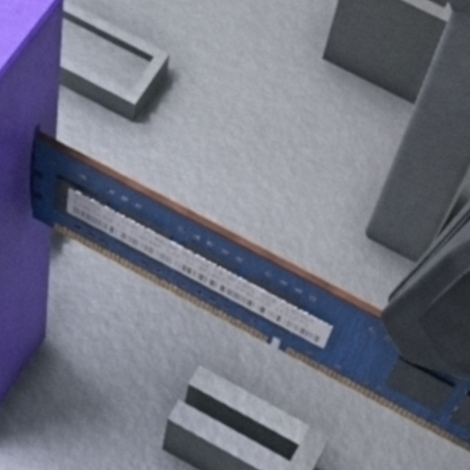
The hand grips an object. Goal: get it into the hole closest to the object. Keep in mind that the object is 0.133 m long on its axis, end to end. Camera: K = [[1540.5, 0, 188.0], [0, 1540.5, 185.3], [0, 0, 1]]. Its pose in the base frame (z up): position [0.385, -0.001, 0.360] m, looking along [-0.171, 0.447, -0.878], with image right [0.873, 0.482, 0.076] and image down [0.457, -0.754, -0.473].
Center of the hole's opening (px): (35, 169)
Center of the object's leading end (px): (35, 175)
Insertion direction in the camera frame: [-0.87, -0.46, 0.17]
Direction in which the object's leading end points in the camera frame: [-0.87, -0.46, 0.16]
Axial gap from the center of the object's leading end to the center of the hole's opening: 1.4 mm
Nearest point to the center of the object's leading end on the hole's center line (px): (41, 172)
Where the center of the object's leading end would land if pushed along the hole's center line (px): (29, 172)
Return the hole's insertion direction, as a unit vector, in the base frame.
[-1.00, 0.00, 0.00]
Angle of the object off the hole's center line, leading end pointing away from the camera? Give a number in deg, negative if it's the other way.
-1
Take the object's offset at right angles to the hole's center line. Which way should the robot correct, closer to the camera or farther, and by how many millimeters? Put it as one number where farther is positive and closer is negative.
+2.6 mm
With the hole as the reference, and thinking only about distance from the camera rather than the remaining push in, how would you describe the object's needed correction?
Further from the camera
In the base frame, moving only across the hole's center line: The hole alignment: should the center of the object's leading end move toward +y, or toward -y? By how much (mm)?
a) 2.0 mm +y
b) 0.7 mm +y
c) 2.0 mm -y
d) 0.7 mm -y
a
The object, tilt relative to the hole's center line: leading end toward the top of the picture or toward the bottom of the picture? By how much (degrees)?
0 deg
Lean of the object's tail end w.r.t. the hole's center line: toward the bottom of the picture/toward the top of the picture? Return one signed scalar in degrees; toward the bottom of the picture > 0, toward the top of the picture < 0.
0
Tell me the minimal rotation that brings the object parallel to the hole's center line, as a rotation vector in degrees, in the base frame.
[0, 0, 0]
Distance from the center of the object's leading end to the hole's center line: 2.8 mm
